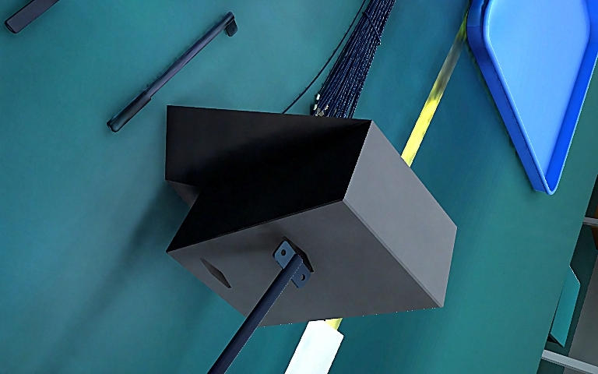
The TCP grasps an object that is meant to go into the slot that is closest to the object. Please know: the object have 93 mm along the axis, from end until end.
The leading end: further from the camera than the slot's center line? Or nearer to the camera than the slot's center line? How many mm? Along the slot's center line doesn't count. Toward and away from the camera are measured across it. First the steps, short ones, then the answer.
Leading end at (298, 257), slot at (298, 254)
Gap along the axis ≈ 5.4 mm
Pushed straight in, it lands at (303, 244)
Its miss has a component of 10.7 px nearer to the camera
Scale that way ≈ 1.48 px/mm
Offset = 10.7 / 1.48 = 7.2 mm
So: 7.2 mm nearer
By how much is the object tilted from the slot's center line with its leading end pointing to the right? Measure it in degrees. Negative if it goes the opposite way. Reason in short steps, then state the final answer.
Leading end at (298, 257)
30 mm back along its center line: (248, 326)
If it were straight, that would be at (268, 333)
The difference has a component of 20.5 px to the left
At about 3.13 px/mm, that's 20.5 / 3.13 = 6.5 mm
Its rear end leans asin(6.5 / 30) = 13° that way, so its leading end points to the right
So: 13
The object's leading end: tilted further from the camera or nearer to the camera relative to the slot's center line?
nearer
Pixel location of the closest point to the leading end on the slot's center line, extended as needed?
(294, 266)
